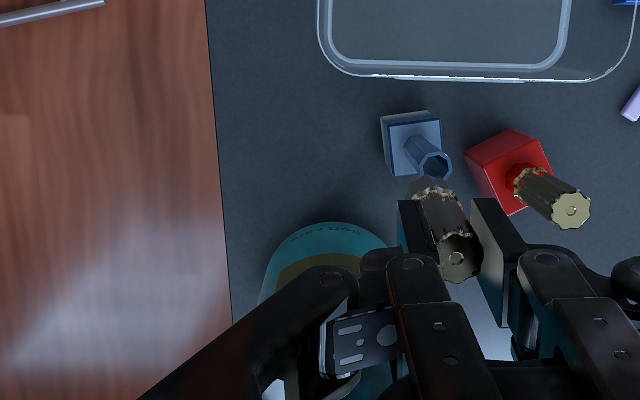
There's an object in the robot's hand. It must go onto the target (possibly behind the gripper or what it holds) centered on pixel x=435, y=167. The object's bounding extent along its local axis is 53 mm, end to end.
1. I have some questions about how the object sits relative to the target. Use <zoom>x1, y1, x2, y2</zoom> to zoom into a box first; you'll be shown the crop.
<zoom>340, 100, 490, 250</zoom>
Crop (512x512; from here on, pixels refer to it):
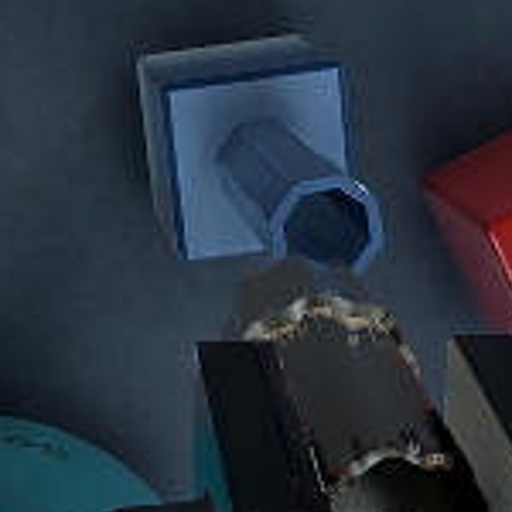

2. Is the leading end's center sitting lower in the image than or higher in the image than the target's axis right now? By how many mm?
lower, 6.4 mm

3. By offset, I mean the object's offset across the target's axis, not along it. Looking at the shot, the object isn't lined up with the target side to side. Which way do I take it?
Right

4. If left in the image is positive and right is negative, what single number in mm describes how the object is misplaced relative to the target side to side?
+6.4 mm

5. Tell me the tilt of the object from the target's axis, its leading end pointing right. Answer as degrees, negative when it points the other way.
1

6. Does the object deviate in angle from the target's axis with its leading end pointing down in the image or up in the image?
up

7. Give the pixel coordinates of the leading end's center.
(299, 330)

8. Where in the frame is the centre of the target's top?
(326, 231)

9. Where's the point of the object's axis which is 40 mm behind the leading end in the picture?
(367, 477)

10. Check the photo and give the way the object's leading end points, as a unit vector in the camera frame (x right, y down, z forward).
[0.03, -0.32, 0.95]

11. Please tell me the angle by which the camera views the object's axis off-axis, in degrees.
20°

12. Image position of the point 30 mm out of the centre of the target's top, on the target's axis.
(380, 289)

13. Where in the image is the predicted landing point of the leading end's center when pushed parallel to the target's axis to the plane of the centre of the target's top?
(268, 286)
